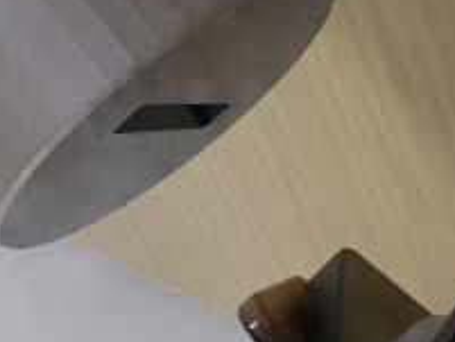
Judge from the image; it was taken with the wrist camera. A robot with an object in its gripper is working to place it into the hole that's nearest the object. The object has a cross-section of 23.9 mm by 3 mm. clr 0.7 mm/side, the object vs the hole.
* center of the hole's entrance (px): (176, 117)
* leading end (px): (267, 289)
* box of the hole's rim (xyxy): [109, 103, 231, 134]
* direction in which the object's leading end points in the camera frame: [-0.65, -0.75, 0.09]
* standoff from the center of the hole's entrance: 0.0205 m
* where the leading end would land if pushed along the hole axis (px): (147, 142)
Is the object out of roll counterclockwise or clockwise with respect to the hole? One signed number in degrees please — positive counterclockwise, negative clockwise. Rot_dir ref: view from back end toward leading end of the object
-4
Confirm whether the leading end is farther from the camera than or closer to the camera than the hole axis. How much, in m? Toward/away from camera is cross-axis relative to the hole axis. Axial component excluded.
farther, 0.0008 m
